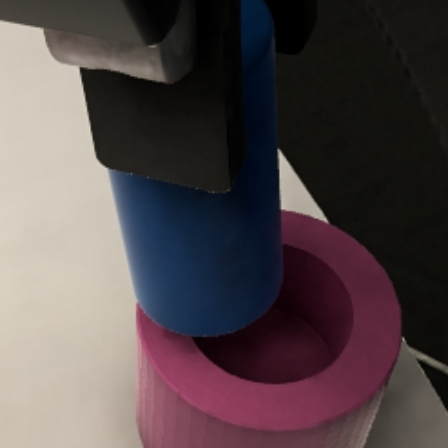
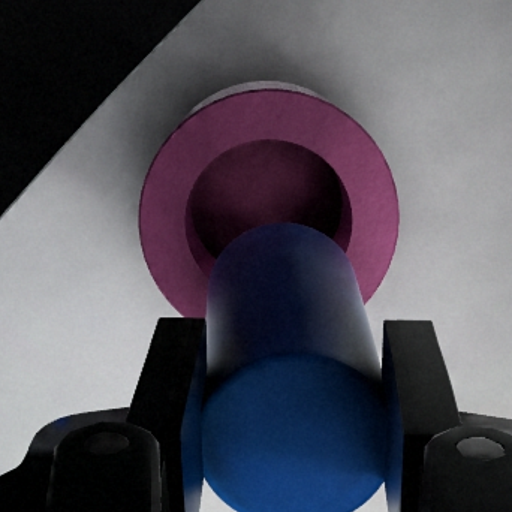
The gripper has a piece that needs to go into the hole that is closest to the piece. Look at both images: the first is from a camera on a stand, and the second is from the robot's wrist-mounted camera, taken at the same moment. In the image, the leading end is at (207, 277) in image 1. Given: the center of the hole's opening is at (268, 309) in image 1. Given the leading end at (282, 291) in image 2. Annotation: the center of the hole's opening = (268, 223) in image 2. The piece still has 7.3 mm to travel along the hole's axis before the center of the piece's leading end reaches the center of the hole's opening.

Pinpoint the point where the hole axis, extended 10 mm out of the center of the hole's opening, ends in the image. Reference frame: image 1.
(274, 280)
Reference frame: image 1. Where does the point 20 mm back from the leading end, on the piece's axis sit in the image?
(199, 208)
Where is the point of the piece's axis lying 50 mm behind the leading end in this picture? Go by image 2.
(289, 410)
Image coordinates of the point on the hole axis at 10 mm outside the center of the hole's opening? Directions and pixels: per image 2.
(269, 231)
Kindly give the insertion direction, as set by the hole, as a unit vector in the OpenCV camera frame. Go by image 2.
[0.03, -0.28, 0.96]
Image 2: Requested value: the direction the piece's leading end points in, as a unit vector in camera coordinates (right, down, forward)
[0.03, -0.41, 0.91]
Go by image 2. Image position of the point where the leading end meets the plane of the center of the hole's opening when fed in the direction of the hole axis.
(281, 283)
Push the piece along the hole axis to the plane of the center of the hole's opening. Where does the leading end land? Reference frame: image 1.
(205, 298)
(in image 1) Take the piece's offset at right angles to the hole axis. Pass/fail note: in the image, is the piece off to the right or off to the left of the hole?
Off to the left
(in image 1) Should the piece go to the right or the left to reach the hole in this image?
The right
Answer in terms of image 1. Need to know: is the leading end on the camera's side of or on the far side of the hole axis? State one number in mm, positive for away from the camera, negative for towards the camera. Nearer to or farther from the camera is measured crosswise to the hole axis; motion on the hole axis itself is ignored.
+0.5
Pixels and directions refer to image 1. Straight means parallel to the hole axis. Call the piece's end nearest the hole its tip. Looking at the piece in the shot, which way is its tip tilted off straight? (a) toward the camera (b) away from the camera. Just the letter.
a
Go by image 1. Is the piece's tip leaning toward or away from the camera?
It's leaning toward the camera.
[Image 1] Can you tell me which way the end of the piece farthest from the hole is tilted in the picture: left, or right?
Left
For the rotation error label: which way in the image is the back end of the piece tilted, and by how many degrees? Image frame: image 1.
Left, 8°
